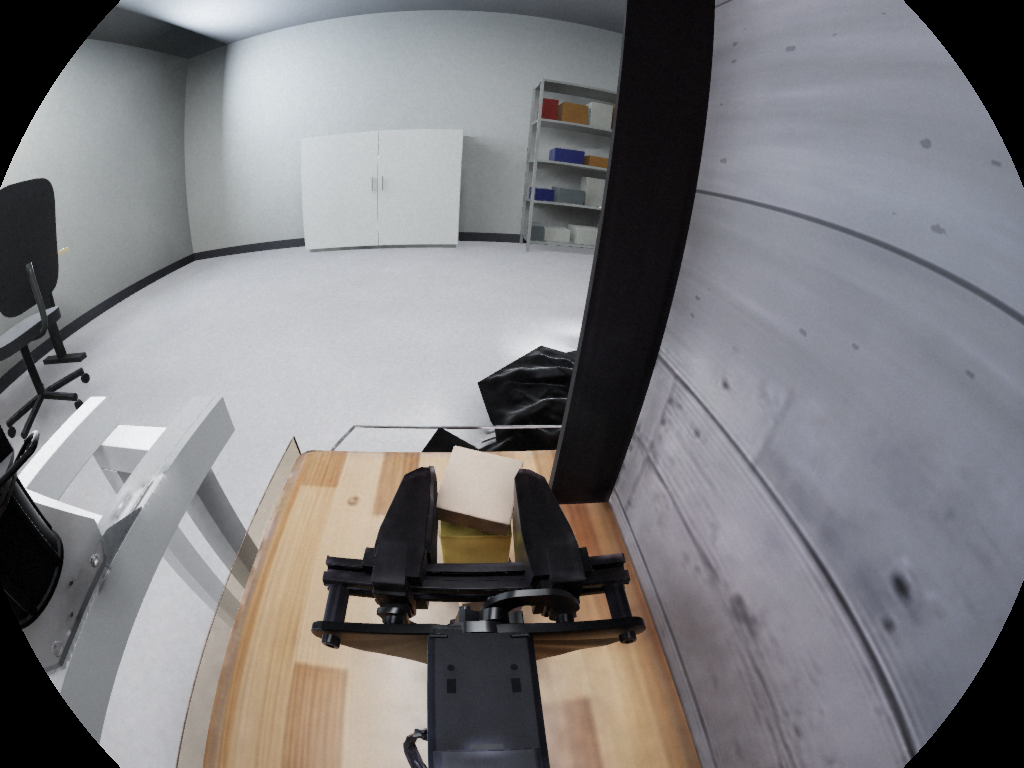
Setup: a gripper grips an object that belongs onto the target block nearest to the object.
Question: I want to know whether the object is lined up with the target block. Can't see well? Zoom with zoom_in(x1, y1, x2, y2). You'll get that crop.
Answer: zoom_in(370, 430, 540, 600)
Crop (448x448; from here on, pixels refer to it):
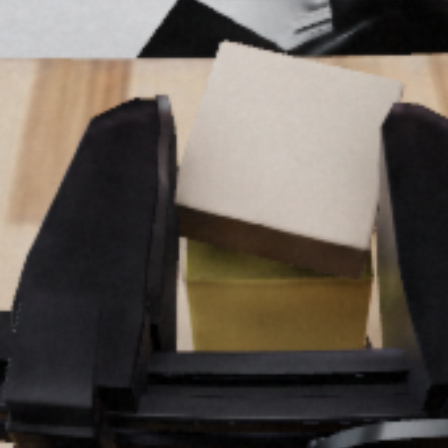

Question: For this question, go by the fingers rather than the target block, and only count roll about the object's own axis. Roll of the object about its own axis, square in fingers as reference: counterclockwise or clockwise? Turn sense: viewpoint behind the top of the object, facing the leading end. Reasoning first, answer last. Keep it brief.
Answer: Across its leading end, its midline runs from (199, 156) to (378, 199)
Square in the fingers, that would run from (195, 177) to (380, 178)
So it's rolled about 14° clockwise
Answer: Clockwise

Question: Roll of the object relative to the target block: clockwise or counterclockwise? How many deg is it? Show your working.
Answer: Across its leading end, its midline runs from (199, 156) to (378, 199)
Matched to the target block, that would run from (195, 177) to (380, 177)
So it's rolled about 15° clockwise
Answer: 15° clockwise

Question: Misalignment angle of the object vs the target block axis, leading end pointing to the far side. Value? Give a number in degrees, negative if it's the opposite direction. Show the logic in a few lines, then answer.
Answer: If it were straight, the object would be seen about 41° from end-on
It's seen about 24° from end-on
Its top leans 41 - 24 = 17° to the near side, so its leading end points to the far side
Answer: 17

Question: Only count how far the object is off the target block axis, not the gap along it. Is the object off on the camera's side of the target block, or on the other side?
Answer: the other side

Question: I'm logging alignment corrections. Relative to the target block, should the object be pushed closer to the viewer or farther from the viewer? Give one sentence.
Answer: It should be pushed closer to the viewer.

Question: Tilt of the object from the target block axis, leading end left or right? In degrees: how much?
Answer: 1° left
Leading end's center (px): (288, 178)
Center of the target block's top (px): (277, 210)
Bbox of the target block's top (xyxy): [183, 148, 375, 278]
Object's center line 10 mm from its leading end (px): (290, 151)
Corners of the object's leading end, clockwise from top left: (223, 82), (395, 121), (360, 282), (173, 236)
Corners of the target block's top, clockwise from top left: (190, 148), (360, 148), (375, 277), (183, 278)
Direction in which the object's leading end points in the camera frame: [-0.10, 0.66, 0.74]
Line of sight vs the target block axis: 39°
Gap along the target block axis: 5.5 mm
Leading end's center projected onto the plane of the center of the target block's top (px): (287, 200)
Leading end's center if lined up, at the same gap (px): (277, 188)
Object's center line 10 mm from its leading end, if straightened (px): (289, 136)
